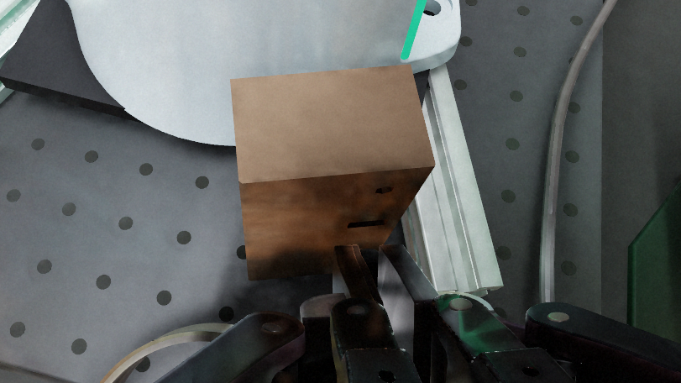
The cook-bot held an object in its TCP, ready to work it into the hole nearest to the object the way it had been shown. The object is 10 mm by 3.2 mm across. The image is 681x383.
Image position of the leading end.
[366, 248]
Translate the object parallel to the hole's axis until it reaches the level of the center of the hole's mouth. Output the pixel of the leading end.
[362, 226]
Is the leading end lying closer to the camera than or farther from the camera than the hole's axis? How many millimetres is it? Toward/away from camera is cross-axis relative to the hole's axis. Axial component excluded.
farther, 1.5 mm
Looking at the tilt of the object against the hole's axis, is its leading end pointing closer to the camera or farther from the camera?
closer
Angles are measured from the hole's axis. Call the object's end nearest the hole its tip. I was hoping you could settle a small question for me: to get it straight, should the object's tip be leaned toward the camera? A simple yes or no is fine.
No
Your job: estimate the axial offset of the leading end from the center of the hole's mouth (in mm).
7.0 mm
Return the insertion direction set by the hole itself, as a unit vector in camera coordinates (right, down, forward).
[-0.09, -0.90, 0.42]
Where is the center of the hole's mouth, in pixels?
[367, 223]
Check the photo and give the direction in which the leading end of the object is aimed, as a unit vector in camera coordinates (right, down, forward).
[0.00, -0.99, 0.15]
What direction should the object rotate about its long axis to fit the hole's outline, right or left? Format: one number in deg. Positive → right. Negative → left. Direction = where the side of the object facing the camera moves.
-1
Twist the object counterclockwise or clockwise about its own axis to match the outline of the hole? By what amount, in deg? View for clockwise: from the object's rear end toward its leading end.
counterclockwise, 1 degree
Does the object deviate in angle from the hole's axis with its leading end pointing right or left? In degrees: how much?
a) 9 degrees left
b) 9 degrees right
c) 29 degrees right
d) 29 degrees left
b
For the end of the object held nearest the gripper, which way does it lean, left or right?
left
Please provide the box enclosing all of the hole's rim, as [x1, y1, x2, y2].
[346, 219, 388, 228]
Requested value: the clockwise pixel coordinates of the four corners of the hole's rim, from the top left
[349, 222], [388, 219], [384, 224], [346, 228]
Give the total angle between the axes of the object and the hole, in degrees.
17 degrees
